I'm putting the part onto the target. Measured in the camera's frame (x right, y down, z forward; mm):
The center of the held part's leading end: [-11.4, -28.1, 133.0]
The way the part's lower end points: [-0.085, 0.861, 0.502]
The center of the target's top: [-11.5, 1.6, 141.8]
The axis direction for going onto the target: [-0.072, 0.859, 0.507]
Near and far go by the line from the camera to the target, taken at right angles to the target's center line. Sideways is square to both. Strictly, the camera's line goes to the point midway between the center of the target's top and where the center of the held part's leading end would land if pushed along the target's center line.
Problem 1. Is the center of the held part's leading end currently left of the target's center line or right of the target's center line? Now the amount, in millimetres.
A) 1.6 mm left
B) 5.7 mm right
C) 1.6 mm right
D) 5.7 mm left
A
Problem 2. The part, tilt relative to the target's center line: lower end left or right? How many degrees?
left, 0.7°
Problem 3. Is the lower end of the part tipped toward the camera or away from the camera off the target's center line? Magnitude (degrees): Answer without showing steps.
toward, 0.3°
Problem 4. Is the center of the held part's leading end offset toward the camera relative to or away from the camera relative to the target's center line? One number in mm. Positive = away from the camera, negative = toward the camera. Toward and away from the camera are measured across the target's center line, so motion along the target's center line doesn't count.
+7.6
